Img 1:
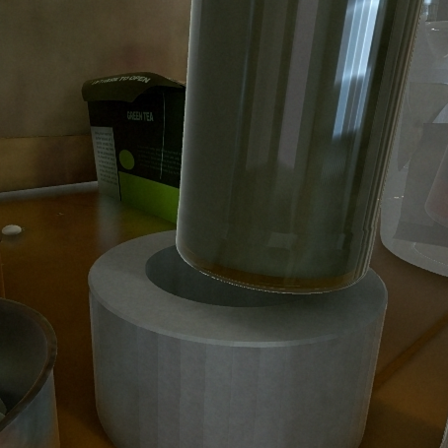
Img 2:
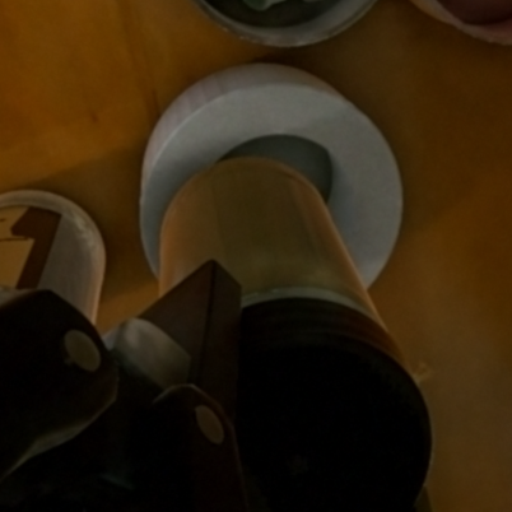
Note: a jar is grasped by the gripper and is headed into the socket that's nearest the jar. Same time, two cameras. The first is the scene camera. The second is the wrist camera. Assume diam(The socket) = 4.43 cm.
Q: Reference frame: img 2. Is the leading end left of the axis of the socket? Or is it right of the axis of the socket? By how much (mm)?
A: Left, 9.4 mm
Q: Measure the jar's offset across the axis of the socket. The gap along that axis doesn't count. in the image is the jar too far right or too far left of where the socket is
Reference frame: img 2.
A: too far left
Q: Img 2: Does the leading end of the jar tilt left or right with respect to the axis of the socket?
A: Right
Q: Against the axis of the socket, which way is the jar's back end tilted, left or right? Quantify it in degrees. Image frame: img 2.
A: Left, 2°
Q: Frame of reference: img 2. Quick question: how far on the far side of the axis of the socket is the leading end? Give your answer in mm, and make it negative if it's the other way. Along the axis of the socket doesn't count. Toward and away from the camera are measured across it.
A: 0.3
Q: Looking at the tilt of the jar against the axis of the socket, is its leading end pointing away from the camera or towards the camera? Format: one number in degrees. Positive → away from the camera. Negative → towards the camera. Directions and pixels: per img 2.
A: -2
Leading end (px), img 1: [267, 257]
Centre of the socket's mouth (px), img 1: [232, 266]
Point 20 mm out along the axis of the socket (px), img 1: [236, 188]
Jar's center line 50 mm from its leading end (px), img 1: [298, 24]
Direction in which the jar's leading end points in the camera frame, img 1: [-0.06, 0.95, 0.30]
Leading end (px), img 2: [246, 233]
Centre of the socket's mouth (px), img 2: [276, 213]
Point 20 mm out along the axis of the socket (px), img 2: [288, 240]
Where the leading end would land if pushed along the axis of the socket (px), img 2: [244, 227]
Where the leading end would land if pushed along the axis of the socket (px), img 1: [265, 276]
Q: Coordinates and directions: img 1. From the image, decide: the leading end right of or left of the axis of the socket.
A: Right
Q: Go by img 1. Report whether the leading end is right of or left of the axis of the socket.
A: Right
